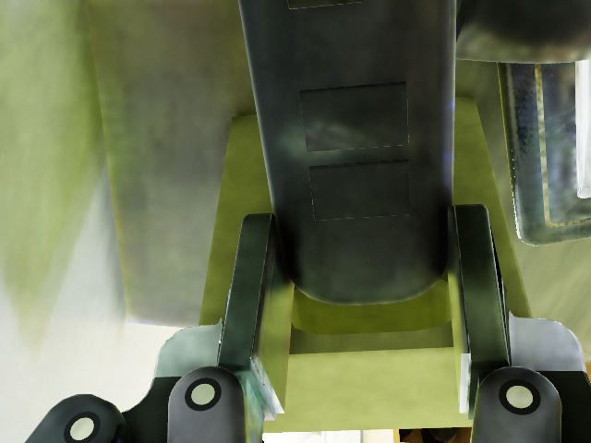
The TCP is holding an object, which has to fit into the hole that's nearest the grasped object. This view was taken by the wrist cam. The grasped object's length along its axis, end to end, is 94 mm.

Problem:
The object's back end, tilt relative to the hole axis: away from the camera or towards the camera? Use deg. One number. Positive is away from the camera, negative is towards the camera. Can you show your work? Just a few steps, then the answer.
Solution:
Leading end at (368, 295)
50 mm back along its center line: (352, 87)
If it were straight, that would be at (353, 116)
The difference has a component of 33.8 px away from the camera
At about 3.36 px/mm, that's 33.8 / 3.36 = 10.1 mm
Its back end leans asin(10.1 / 50) = 12° that way, so its leading end points towards the camera
Answer: 12
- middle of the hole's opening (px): (370, 305)
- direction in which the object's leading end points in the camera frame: [0.12, 0.82, 0.56]
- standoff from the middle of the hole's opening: 3.5 mm
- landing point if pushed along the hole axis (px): (369, 305)
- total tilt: 12 deg
